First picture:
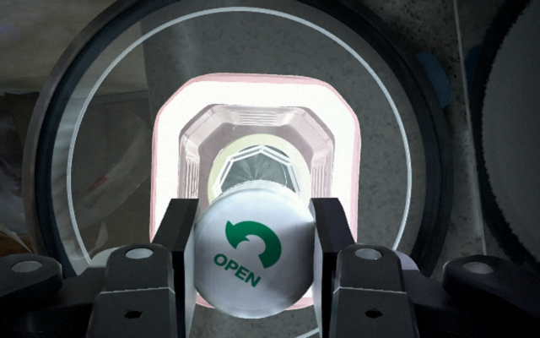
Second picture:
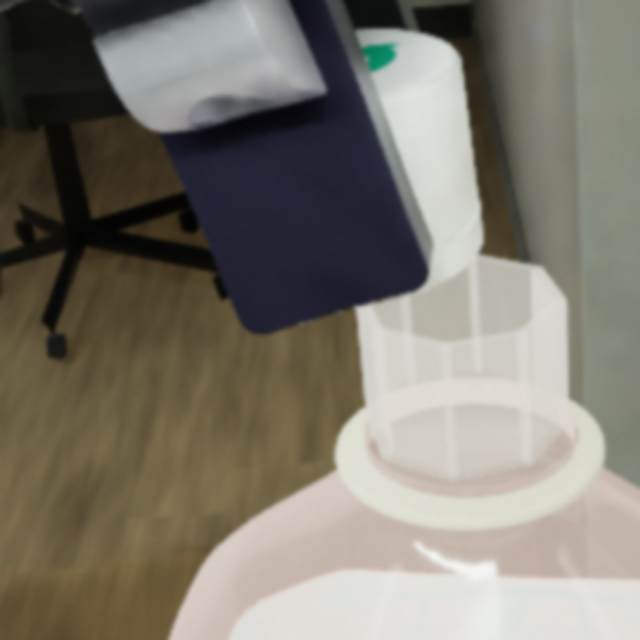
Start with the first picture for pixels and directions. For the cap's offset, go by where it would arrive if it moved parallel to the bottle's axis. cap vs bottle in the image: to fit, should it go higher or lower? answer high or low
high
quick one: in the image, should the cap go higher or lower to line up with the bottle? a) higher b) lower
a
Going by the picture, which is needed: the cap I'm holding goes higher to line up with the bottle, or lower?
higher
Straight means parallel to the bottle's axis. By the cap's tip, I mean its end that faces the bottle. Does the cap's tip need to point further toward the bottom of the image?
Yes
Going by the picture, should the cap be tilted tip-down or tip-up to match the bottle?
tip-down
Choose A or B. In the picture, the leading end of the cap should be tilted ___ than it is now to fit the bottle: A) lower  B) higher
A
